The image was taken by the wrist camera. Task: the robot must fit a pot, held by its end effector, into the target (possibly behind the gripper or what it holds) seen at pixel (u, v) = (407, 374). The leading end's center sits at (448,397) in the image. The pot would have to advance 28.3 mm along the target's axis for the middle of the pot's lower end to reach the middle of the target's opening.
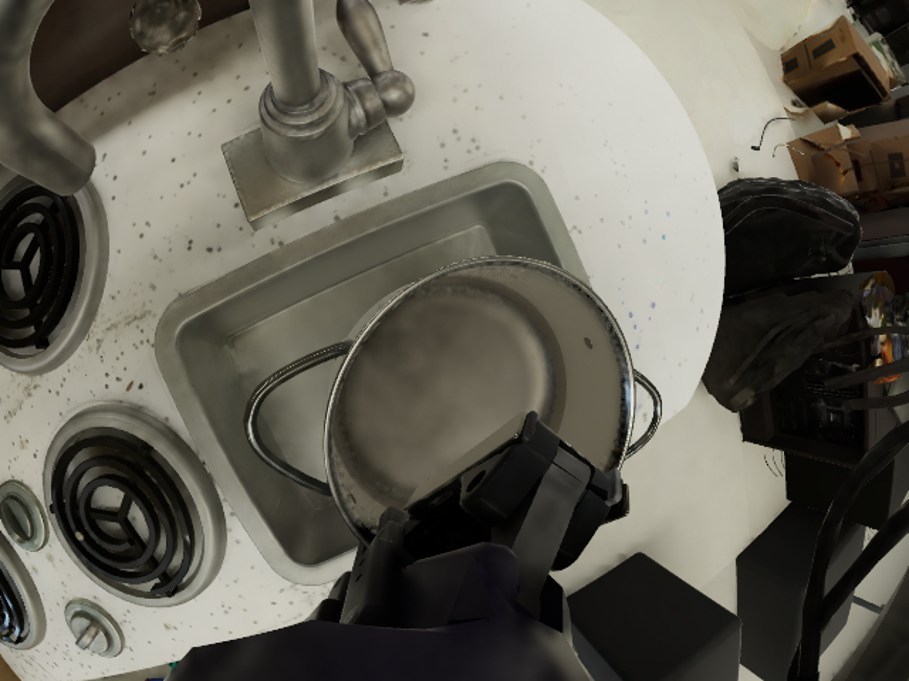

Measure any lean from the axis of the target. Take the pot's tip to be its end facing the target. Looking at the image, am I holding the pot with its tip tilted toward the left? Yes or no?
Yes
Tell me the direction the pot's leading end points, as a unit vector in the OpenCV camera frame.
[-0.36, -0.11, 0.93]
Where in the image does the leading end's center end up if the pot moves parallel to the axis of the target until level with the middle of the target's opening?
(437,390)
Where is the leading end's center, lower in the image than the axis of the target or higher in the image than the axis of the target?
Lower
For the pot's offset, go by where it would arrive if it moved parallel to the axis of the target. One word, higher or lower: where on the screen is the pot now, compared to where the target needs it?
lower
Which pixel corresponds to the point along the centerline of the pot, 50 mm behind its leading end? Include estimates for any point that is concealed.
(493,428)
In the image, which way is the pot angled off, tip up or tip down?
Tip up
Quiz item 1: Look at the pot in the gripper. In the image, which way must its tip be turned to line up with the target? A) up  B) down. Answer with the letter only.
B
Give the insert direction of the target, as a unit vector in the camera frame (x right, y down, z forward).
[-0.24, -0.02, 0.97]
